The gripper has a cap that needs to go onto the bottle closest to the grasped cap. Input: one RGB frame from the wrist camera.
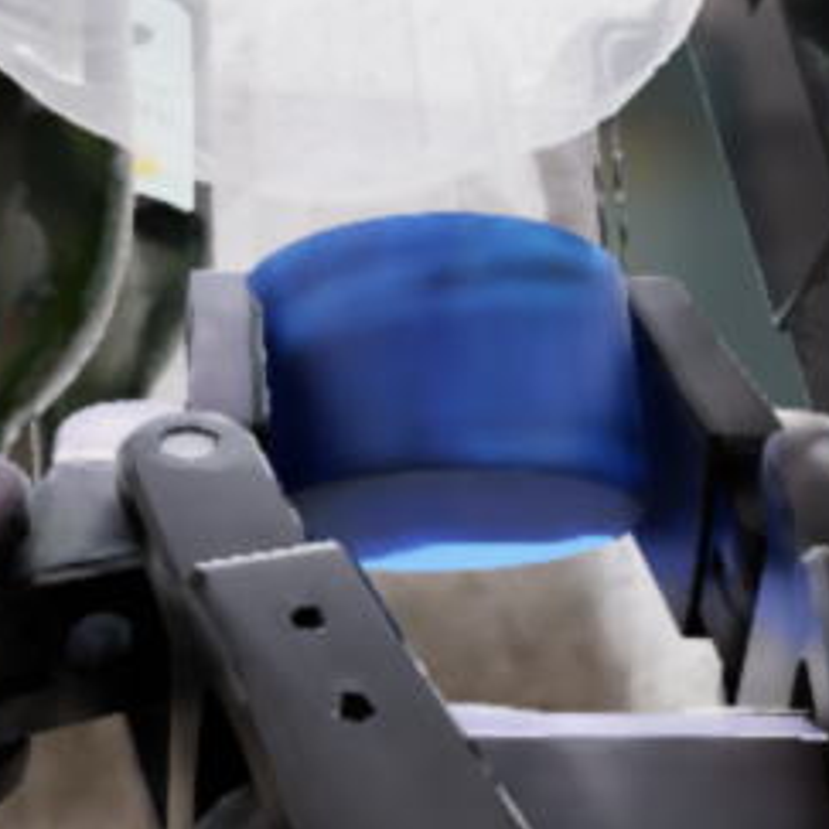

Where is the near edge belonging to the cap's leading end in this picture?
(417, 206)
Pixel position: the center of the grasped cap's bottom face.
(427, 291)
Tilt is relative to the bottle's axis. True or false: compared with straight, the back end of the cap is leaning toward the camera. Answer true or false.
false
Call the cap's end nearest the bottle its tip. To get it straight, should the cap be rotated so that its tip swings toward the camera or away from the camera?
Away from the camera
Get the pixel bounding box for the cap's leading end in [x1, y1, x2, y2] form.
[237, 206, 623, 359]
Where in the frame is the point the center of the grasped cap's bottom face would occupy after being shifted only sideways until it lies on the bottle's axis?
(377, 296)
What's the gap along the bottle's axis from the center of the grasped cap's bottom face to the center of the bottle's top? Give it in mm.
7.2 mm
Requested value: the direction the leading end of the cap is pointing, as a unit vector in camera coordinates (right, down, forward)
[0.00, -0.90, 0.43]
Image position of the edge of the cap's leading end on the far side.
(434, 358)
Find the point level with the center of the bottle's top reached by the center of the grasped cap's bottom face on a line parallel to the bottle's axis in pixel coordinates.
(420, 237)
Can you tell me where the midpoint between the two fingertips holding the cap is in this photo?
(420, 356)
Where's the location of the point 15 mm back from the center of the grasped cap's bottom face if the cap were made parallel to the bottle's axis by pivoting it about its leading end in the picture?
(443, 411)
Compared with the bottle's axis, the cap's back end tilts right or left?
Left
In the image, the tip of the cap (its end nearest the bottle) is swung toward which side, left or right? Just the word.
right
